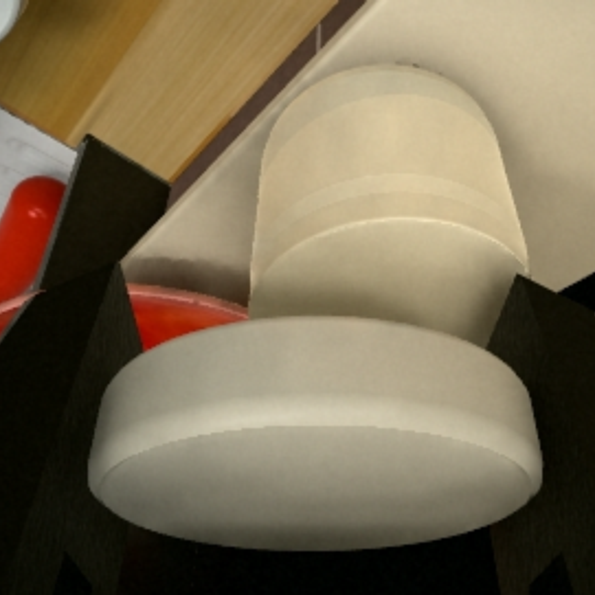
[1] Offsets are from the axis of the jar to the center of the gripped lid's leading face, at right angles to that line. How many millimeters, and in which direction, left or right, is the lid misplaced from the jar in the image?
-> 9.3 mm, left
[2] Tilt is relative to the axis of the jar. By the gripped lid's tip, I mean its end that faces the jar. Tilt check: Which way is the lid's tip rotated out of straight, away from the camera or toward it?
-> The tip is rotated 5.8° toward the camera.
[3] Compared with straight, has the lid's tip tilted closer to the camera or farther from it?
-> Closer to the camera.
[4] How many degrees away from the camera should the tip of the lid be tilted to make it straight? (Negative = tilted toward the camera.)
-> 5.8°
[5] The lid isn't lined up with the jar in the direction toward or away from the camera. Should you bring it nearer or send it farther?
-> Farther
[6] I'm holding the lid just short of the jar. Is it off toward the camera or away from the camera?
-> It's off toward the camera.
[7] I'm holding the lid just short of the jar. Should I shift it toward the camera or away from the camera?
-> I should shift it away from the camera.
